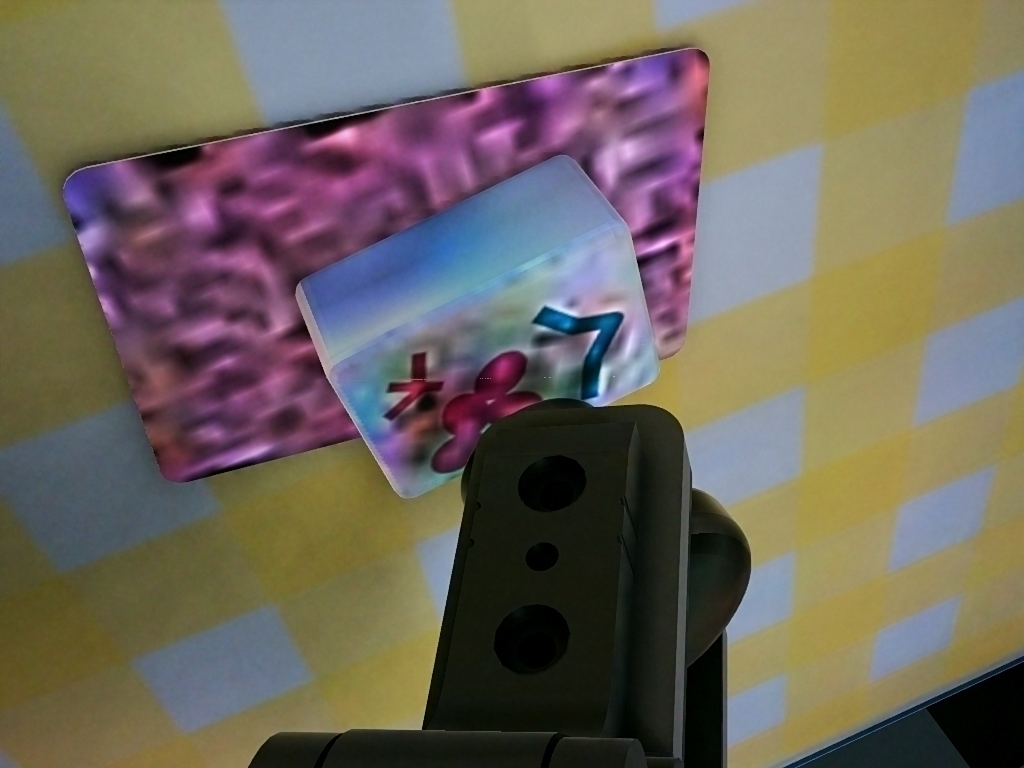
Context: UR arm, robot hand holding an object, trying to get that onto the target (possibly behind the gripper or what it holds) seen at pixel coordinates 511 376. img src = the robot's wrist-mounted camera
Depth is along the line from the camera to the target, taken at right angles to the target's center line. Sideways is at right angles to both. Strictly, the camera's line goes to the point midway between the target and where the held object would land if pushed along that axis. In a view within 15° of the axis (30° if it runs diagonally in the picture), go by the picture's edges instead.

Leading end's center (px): [533, 460]
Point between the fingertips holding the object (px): [611, 569]
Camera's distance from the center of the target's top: 14.7 cm
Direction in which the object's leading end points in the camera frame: [-0.43, -0.60, 0.68]
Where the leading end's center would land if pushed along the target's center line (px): [497, 396]
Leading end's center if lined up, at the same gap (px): [547, 440]

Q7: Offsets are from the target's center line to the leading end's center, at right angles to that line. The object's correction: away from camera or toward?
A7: Toward the camera.

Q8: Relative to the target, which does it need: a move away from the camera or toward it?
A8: toward

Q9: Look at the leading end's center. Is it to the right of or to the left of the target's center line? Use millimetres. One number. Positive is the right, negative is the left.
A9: -3
